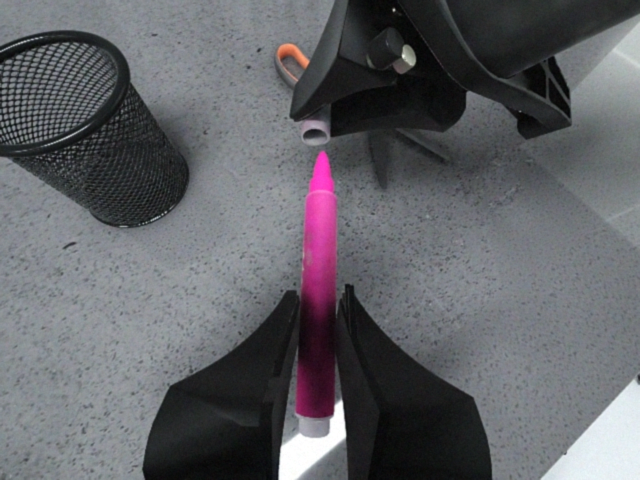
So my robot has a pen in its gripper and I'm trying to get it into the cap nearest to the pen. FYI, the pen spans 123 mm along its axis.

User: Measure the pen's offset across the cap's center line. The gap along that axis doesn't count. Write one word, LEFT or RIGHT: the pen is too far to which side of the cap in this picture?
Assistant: RIGHT

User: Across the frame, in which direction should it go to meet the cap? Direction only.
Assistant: left
